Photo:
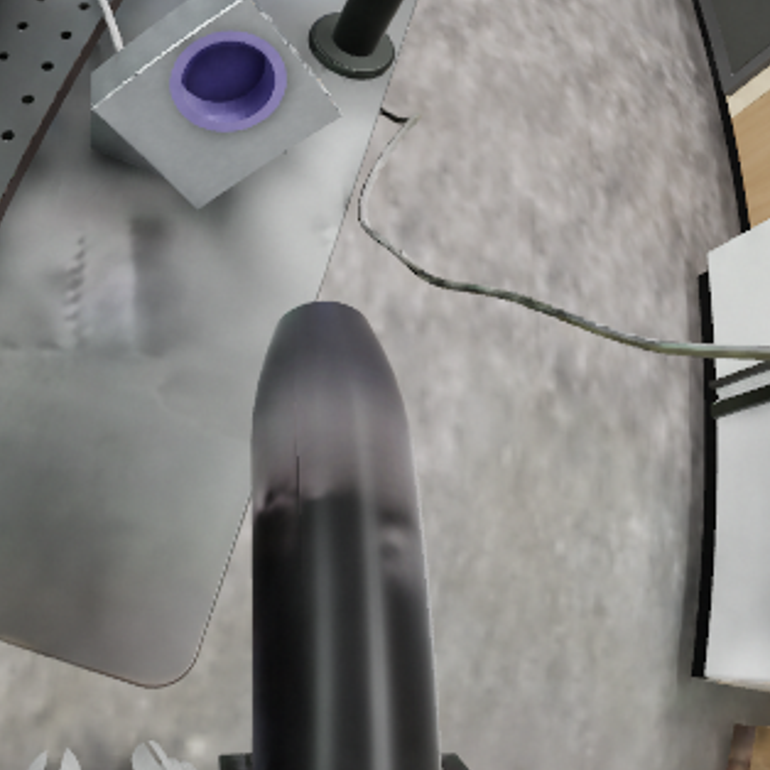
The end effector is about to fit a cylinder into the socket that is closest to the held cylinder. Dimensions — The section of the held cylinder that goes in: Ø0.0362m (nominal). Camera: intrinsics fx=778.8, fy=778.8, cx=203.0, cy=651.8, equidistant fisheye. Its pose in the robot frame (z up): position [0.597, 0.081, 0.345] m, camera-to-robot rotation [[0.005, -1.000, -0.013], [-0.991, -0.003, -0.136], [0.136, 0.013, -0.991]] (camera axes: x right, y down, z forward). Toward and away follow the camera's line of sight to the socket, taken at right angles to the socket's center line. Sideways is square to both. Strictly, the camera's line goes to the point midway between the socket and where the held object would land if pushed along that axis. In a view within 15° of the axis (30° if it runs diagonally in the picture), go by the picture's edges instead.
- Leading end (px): [321, 328]
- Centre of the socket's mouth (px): [228, 82]
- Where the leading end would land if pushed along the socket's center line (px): [238, 107]
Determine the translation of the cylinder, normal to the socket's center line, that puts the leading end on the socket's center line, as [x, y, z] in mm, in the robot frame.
[5.2, 5.8, 10.1]
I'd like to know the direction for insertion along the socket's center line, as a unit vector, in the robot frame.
[0.87, 0.05, -0.48]
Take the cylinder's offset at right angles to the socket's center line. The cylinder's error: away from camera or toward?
Away from the camera.
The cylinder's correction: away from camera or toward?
Toward the camera.
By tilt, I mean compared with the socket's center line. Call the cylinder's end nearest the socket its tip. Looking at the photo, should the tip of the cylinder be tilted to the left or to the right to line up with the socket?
To the left.
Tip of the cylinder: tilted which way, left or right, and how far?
10.5° to the right
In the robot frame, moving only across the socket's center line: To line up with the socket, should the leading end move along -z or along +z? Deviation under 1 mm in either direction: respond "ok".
+z
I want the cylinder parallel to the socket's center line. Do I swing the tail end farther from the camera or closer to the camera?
Closer
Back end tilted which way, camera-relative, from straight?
Away from the camera.
